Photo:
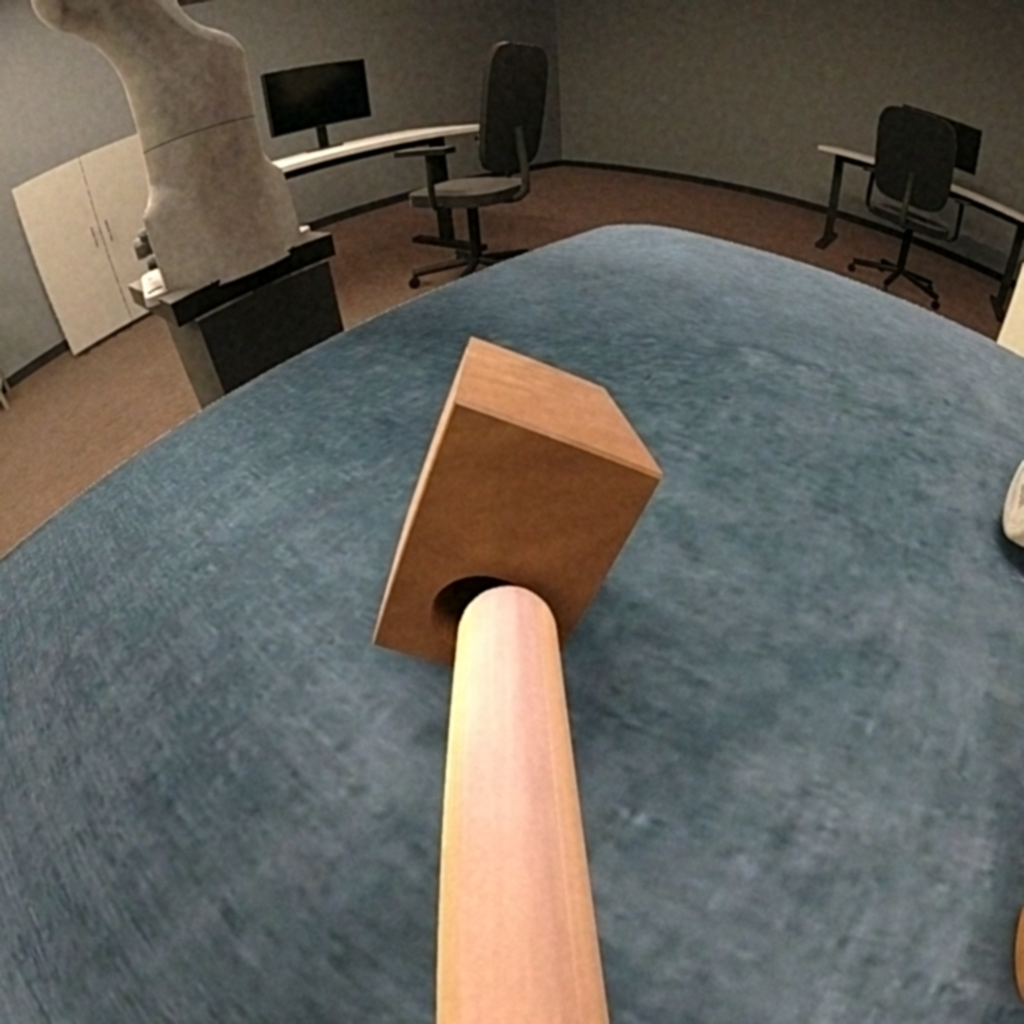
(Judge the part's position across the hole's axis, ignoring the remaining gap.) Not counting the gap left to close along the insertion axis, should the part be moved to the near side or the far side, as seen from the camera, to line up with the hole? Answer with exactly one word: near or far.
far
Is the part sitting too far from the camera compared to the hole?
No
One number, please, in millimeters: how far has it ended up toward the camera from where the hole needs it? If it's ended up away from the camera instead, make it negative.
+2.2 mm
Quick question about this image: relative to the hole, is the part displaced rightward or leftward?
It's displaced rightward.
